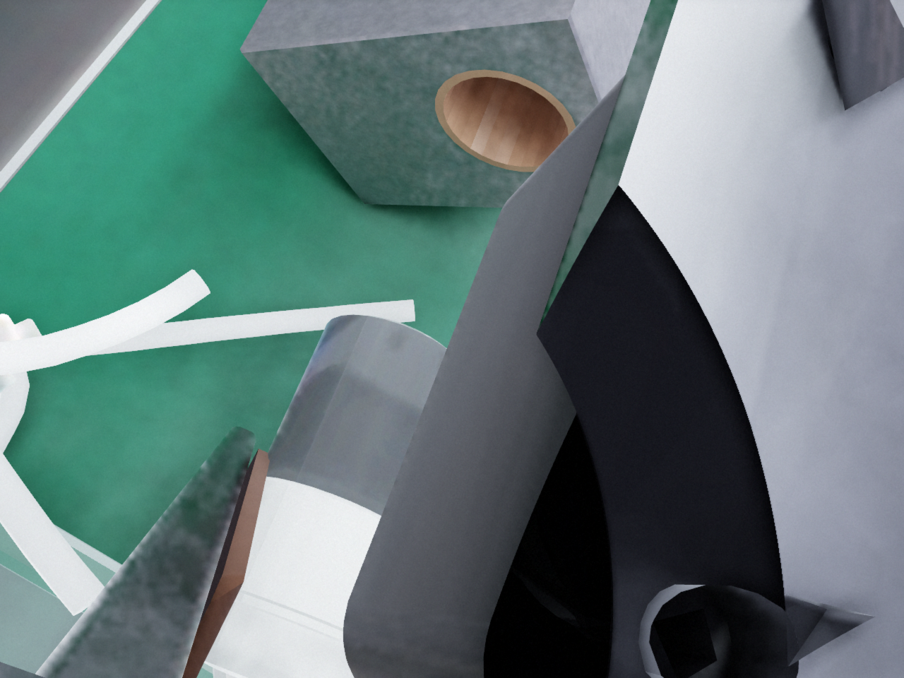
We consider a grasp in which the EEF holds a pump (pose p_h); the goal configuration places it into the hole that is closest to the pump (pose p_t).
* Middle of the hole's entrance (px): x=504, y=124
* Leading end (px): x=400, y=344
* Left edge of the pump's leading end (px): x=337, y=319
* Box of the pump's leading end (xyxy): [337, 307, 464, 377]
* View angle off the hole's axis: 54°
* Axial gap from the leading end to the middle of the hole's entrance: 5.65 cm
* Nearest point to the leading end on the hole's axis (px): x=409, y=372
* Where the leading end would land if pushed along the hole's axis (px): x=505, y=80
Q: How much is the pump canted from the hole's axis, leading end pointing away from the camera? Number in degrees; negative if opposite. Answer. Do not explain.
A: 4
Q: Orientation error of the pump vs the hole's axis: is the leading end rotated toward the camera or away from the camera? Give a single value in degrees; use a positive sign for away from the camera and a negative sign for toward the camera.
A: 4
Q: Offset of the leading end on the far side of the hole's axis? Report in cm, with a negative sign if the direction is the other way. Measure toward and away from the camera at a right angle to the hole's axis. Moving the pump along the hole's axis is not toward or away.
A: -1.26
